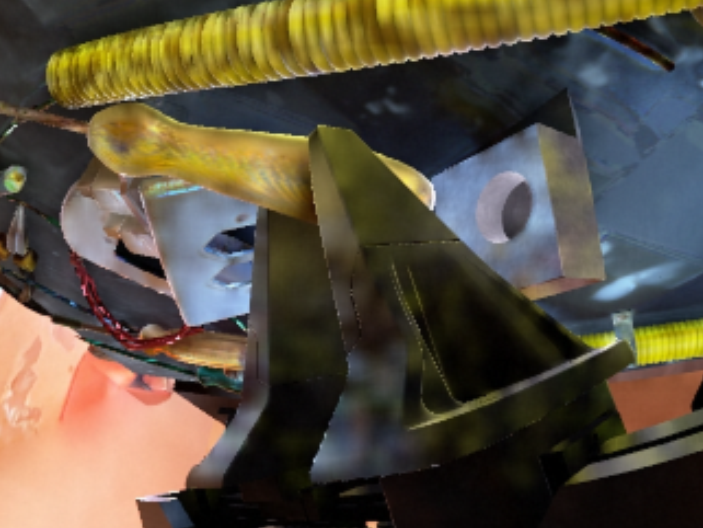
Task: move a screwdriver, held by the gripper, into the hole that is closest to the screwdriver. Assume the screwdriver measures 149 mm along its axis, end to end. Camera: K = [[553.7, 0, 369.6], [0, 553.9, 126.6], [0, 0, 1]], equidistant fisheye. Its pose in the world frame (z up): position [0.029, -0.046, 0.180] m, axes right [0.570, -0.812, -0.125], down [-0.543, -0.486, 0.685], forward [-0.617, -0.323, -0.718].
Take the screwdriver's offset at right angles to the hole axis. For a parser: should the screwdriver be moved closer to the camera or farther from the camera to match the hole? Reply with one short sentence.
It should be moved closer to the camera.

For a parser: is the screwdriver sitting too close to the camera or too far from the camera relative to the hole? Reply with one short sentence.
It is too far from the camera.

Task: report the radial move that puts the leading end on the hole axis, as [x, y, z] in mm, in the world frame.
[4.0, 0.4, -1.0]
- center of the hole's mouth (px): (503, 207)
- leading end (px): (422, 202)
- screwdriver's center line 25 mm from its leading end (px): (345, 187)
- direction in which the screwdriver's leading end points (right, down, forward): [0.81, 0.22, 0.55]
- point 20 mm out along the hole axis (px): (456, 197)
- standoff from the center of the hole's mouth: 29 mm
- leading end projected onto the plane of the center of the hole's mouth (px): (494, 216)
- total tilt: 1 deg
